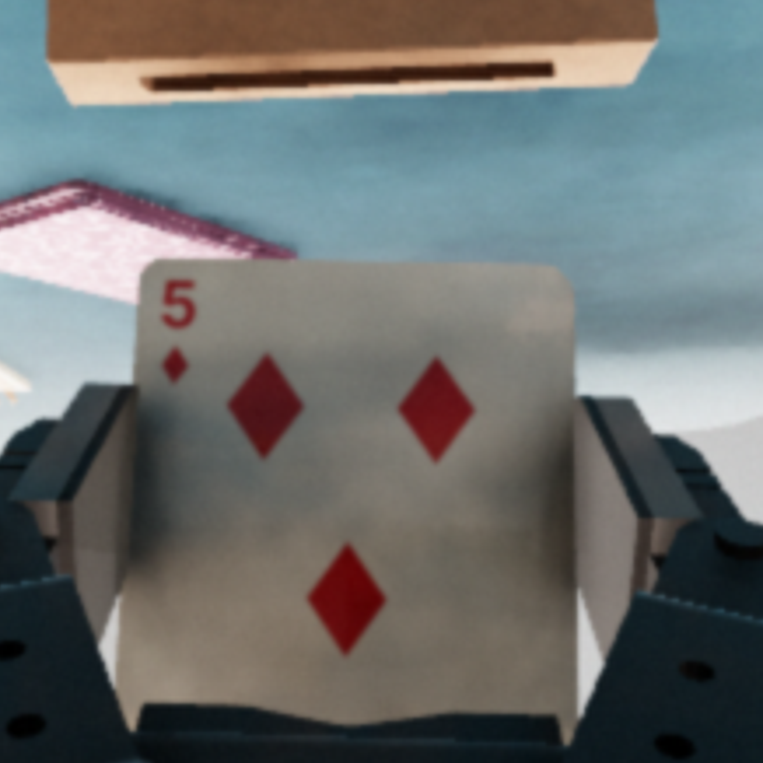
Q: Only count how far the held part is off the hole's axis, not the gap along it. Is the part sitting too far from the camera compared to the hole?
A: No

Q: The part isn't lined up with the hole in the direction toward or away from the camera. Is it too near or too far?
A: Too near

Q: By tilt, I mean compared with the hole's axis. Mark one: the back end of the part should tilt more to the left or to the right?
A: right
